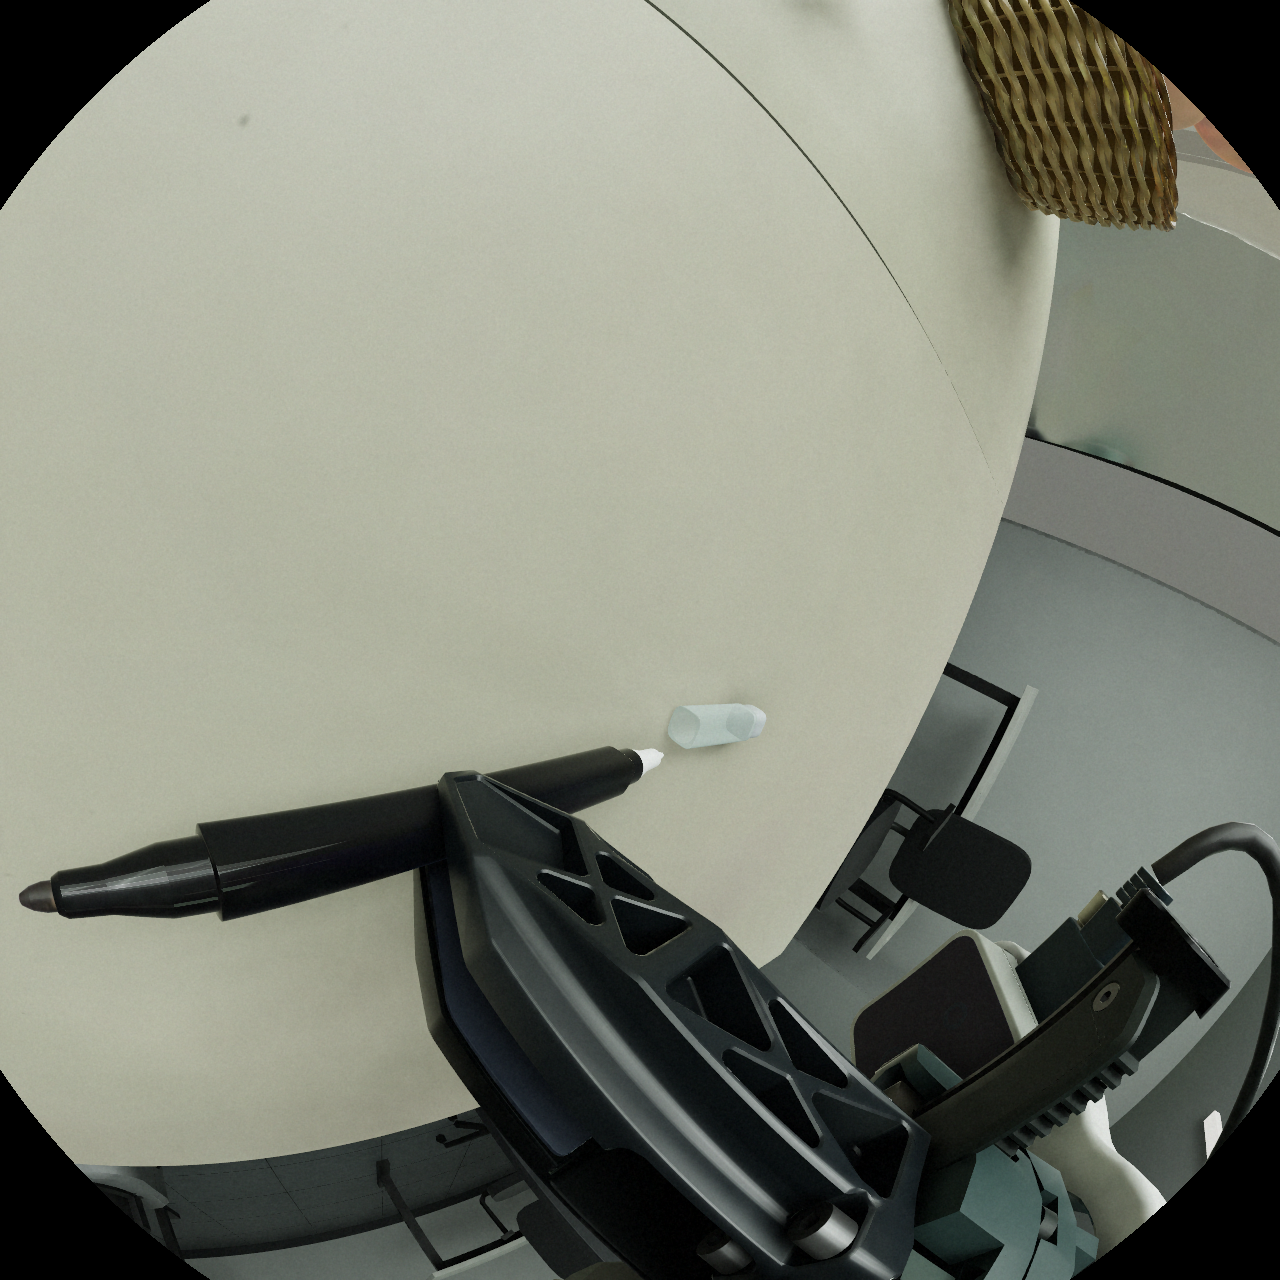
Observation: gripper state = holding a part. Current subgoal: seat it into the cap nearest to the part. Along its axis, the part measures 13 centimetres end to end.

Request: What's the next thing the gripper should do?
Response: Tilt the part's back end 5 degrees up in the image and 17 degrees away from the camera, pivoting on its leading end. Move the part 0.7 cm up in the image. Then slide it straight in.
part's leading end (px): (662, 754)
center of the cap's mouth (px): (683, 727)
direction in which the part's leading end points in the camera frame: [0.49, 0.04, 0.87]
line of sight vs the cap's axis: 42 degrees
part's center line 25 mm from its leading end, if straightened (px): (584, 763)
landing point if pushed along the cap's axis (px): (688, 751)
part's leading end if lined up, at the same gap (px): (656, 729)
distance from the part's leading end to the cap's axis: 0.7 cm
